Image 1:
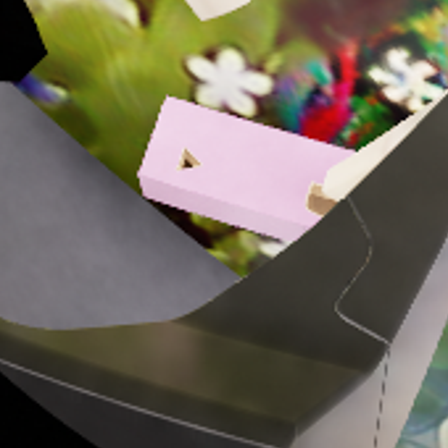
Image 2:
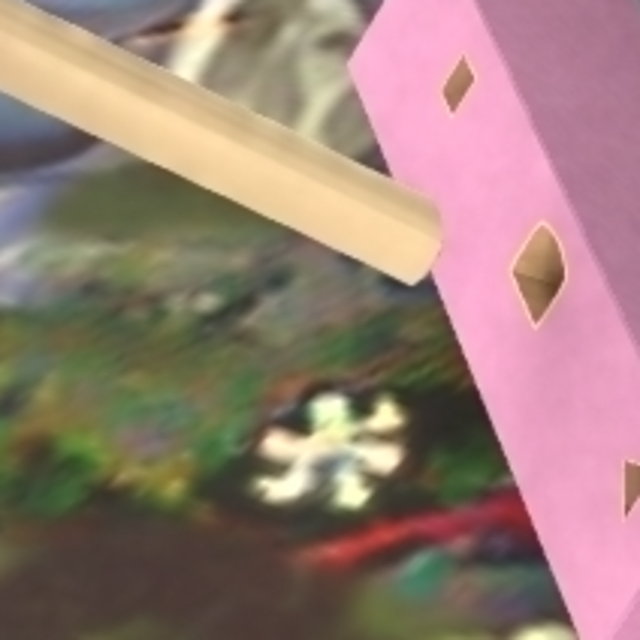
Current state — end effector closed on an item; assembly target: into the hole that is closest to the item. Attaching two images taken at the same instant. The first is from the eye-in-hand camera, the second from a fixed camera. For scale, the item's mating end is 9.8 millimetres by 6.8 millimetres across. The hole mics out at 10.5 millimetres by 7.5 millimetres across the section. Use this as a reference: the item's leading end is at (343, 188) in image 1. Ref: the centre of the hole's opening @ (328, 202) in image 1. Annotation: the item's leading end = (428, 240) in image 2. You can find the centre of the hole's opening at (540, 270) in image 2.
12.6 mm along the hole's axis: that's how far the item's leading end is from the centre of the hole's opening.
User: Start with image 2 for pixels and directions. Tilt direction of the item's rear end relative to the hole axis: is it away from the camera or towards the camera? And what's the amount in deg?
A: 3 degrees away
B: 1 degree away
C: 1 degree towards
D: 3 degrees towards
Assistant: A
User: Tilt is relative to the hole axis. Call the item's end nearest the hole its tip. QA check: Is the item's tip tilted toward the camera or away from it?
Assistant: The tip is tilted 3° toward the camera.
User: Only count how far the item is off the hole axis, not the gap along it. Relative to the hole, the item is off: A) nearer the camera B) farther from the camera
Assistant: B
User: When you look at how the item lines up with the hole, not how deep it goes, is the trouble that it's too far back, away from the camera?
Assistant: Yes
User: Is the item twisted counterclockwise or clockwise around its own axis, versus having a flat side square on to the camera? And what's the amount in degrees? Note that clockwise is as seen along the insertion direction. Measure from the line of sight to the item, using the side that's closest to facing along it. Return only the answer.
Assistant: Clockwise, 25 degrees
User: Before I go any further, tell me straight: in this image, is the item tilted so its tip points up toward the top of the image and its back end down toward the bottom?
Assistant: No
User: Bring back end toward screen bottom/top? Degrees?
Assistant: Toward screen bottom, 7°
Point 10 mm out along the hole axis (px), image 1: (333, 194)
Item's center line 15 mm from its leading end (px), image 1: (357, 180)
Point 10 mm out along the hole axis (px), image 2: (460, 244)
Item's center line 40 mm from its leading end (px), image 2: (96, 84)
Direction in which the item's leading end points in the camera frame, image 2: [0.81, 0.38, 0.44]
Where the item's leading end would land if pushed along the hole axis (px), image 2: (529, 273)
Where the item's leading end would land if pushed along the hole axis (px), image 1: (336, 198)
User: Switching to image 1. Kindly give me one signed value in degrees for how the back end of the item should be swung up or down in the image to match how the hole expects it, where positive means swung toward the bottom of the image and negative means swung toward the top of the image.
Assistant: -6°
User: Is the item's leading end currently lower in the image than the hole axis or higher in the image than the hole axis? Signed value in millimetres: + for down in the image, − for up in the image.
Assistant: -1.1
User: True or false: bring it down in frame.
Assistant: True
